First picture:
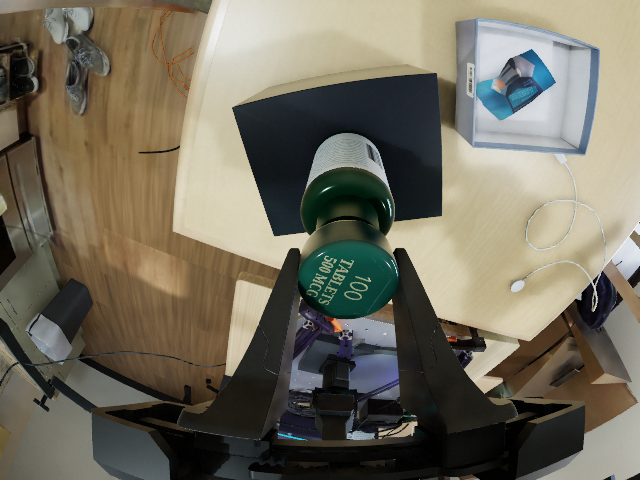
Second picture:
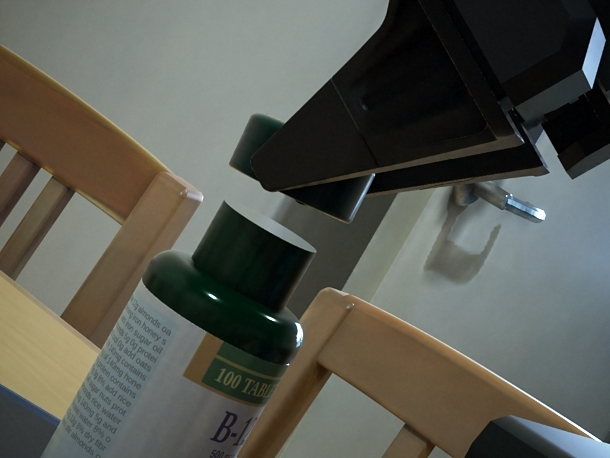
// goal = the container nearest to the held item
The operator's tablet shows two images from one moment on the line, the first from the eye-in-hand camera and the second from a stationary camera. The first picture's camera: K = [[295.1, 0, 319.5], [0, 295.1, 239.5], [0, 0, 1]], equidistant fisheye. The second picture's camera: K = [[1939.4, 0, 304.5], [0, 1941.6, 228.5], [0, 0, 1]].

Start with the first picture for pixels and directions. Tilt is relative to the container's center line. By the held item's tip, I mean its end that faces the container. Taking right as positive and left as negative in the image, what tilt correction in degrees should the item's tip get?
3°
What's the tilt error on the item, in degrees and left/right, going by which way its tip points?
3° left
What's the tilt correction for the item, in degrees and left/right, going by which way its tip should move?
3° right
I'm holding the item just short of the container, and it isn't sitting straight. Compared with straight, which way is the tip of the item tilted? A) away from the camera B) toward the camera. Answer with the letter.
A
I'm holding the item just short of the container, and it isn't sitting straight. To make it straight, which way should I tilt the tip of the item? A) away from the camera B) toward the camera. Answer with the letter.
B
